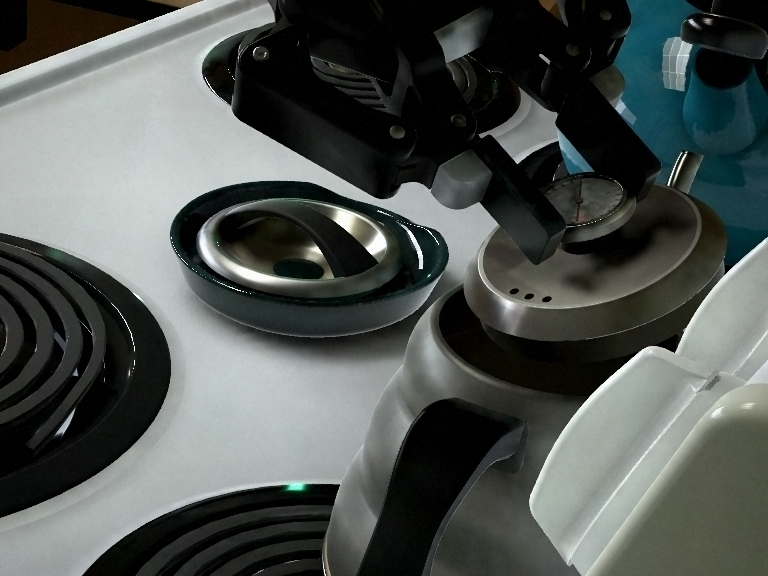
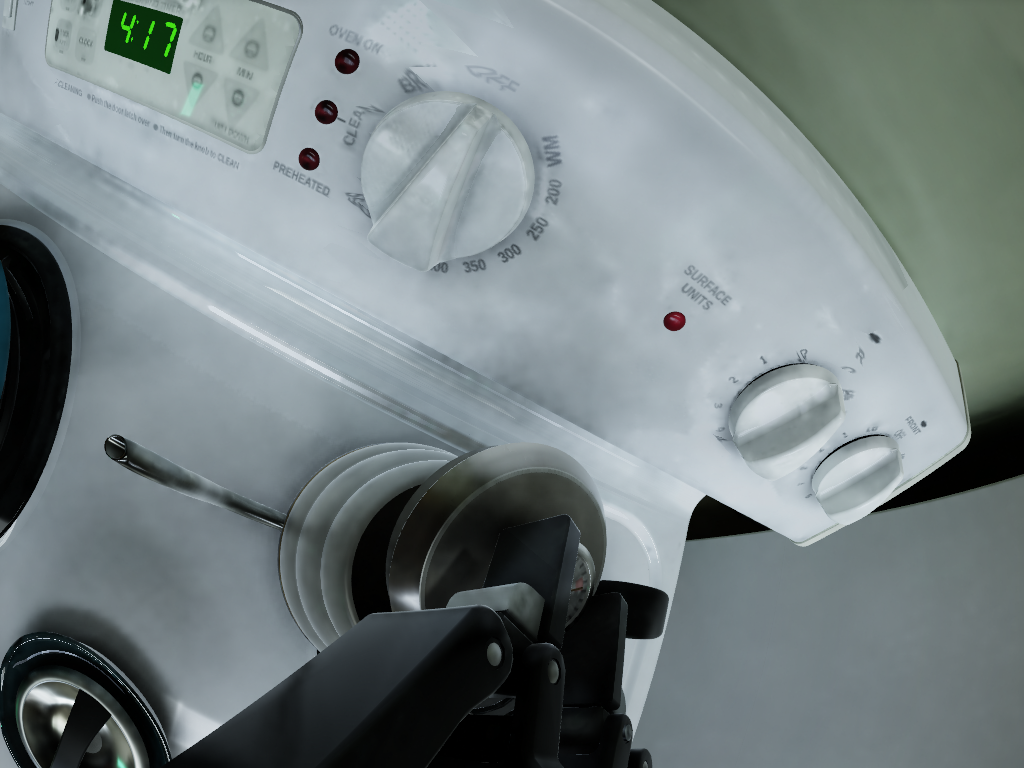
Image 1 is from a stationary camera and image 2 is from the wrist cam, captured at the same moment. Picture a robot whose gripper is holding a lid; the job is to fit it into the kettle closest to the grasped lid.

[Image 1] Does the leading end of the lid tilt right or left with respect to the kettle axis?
right

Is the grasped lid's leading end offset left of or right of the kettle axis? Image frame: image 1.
right

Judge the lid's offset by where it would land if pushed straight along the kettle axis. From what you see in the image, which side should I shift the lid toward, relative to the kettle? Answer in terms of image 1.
The left

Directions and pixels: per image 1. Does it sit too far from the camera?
No.

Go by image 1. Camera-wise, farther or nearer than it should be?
Nearer

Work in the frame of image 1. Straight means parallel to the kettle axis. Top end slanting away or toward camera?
toward
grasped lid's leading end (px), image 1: [599, 286]
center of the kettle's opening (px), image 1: [559, 333]
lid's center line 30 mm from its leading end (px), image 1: [580, 206]
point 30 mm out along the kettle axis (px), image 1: [573, 251]
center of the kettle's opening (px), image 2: [455, 581]
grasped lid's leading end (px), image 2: [495, 556]
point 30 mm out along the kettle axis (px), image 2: [486, 588]
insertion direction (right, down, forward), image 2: [-0.44, 0.31, 0.84]
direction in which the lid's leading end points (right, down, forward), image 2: [-0.55, -0.05, 0.84]
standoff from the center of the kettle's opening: 22.7 mm
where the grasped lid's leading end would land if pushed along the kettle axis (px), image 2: [471, 554]
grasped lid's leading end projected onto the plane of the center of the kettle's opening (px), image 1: [588, 348]

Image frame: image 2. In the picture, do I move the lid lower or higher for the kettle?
Move it lower in the picture.

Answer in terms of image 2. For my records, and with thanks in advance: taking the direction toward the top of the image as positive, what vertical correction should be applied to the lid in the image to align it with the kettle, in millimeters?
-11.1 mm

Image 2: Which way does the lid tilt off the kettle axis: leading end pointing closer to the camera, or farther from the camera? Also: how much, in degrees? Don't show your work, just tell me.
closer, 12 deg

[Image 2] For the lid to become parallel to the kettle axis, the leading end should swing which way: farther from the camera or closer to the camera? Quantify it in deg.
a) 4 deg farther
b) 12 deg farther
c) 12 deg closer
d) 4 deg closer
b
